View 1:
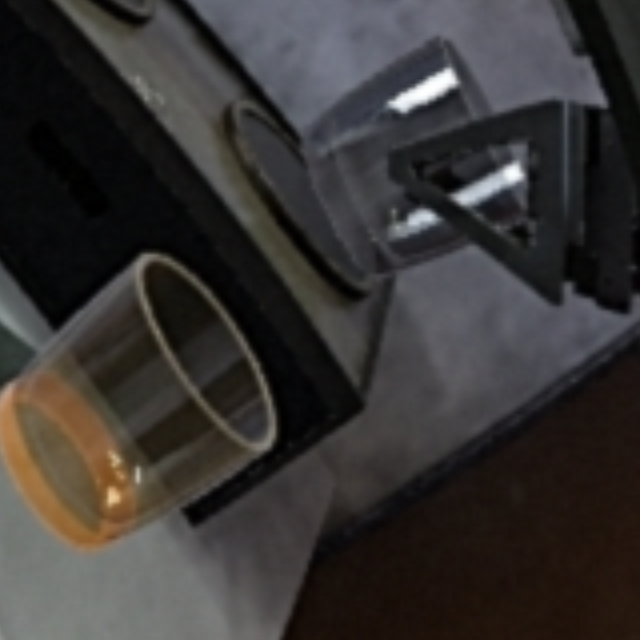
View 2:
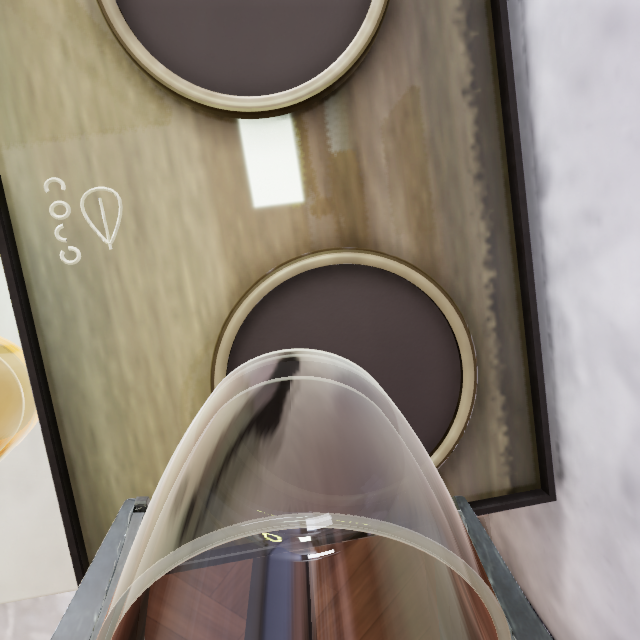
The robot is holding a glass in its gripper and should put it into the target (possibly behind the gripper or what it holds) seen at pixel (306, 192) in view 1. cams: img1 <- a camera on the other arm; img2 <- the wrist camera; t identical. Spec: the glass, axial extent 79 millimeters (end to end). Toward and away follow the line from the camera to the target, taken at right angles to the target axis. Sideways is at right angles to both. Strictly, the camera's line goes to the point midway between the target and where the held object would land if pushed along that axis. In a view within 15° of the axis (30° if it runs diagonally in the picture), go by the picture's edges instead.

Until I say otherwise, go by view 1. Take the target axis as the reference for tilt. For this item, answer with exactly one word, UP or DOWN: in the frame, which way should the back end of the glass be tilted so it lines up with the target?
UP

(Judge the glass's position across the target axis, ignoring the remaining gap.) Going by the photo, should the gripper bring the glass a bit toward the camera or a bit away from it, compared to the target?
A bit away from the camera, 17.5 mm.

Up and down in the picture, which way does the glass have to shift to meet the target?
Up

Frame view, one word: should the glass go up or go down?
up
